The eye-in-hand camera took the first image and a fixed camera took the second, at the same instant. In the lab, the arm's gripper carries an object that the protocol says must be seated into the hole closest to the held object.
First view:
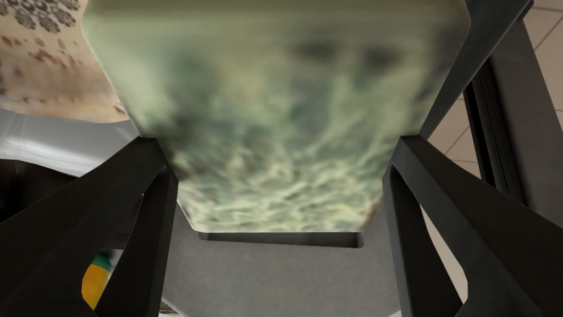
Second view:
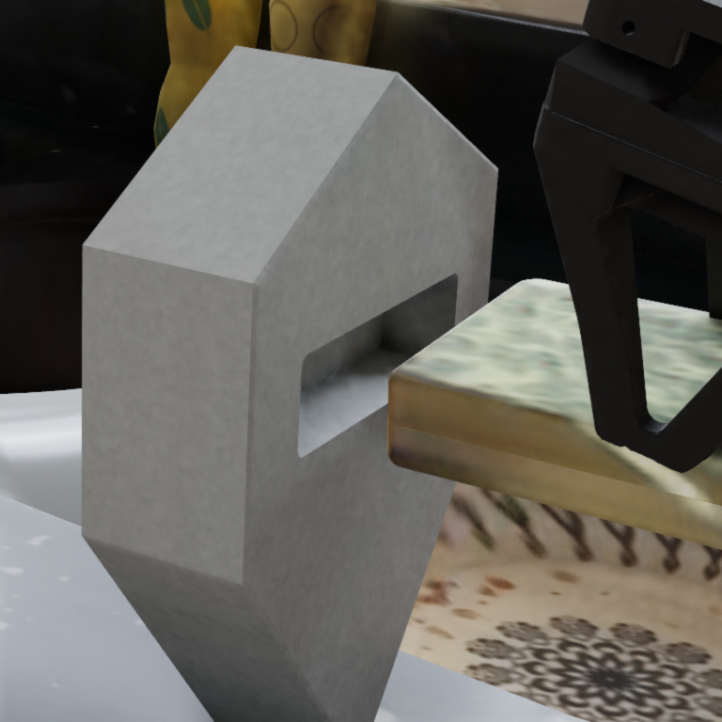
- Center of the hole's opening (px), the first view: [281, 219]
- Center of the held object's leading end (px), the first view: [281, 210]
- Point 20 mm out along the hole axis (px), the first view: [280, 201]
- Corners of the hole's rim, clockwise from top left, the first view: [205, 192], [362, 200], [364, 248], [197, 239]
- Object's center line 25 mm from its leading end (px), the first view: [280, 184]
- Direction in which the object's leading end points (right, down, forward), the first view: [0.01, 0.50, 0.87]
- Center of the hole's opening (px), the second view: [382, 360]
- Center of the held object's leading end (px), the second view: [455, 363]
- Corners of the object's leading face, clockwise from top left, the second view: [382, 373], [522, 275], [518, 354], [381, 460]
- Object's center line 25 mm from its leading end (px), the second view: [557, 386]
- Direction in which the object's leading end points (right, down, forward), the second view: [-0.87, -0.20, 0.45]
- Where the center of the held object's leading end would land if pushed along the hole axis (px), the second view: [382, 346]
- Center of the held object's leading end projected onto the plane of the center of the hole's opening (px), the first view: [282, 226]
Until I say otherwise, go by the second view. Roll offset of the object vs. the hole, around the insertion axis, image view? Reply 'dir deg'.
ccw 3
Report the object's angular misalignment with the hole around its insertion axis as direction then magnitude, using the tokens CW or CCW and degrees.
CCW 3
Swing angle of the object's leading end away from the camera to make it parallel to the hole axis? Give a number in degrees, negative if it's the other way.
-1
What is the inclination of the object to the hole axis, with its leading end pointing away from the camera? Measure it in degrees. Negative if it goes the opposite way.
+1
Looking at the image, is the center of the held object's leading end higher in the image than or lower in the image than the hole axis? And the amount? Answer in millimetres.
3.1 mm higher
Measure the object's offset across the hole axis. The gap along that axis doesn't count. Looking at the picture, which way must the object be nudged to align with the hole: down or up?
Down
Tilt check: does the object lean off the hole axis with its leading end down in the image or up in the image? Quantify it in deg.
0°
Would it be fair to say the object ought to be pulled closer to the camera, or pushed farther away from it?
pushed
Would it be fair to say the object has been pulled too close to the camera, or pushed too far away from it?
pulled
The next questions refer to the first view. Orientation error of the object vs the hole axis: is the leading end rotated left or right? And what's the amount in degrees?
1° left
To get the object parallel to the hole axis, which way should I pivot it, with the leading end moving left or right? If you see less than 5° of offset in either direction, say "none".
none
